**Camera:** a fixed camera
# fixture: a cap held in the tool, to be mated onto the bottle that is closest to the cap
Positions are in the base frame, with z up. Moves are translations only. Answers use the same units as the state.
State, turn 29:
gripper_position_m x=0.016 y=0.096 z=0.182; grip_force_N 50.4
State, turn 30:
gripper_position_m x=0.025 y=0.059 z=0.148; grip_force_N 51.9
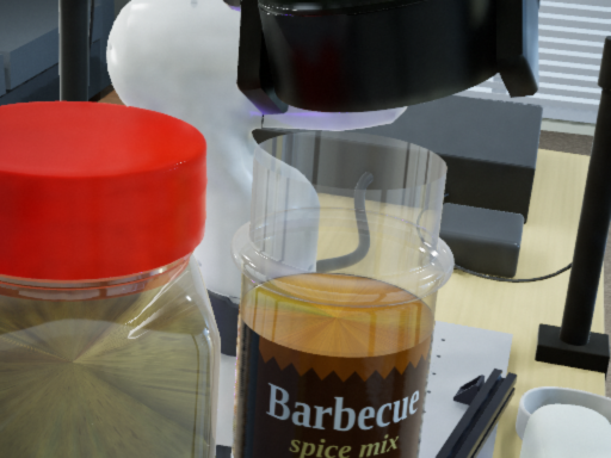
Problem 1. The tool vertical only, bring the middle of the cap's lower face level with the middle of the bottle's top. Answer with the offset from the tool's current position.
x=0.000 y=0.000 z=-0.042
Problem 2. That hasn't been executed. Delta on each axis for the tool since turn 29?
x=0.009 y=-0.037 z=-0.034
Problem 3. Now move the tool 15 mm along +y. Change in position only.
x=0.000 y=0.015 z=0.000
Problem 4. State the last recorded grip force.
51.9 N
